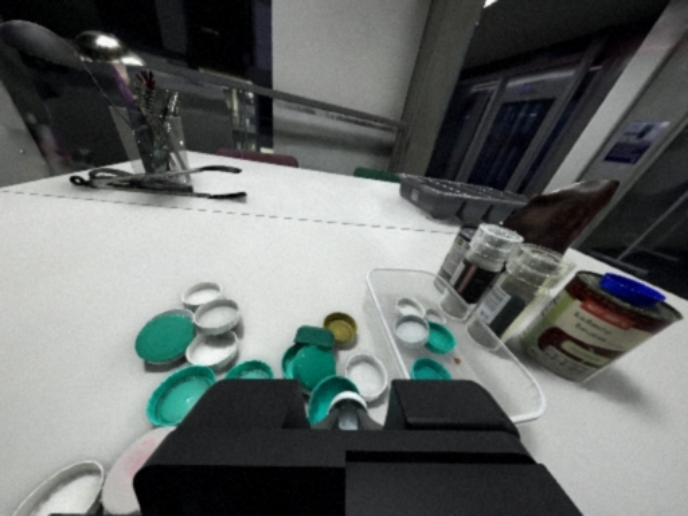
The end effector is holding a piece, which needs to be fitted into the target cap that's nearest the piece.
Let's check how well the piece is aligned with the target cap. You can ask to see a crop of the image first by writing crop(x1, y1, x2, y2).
crop(280, 320, 420, 460)
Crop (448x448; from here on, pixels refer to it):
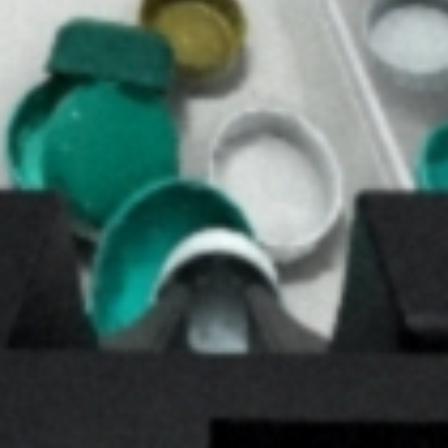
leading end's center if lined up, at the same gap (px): (192,307)
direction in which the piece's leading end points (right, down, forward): [0.05, 0.11, 0.99]
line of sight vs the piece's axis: 31°
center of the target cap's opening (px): (179,282)
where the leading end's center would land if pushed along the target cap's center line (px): (203,268)

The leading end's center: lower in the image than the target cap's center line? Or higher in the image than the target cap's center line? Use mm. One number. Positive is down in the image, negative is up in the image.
-2.4

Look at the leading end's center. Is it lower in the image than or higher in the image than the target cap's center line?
higher
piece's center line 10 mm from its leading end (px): (217,324)
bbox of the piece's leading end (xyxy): [158, 226, 280, 358]

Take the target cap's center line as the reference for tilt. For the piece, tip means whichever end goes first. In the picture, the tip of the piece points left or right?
right
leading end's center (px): (219,291)
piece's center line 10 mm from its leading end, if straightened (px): (230,308)
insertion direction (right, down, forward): [-0.21, 0.35, 0.91]

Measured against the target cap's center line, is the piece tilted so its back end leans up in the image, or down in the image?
down
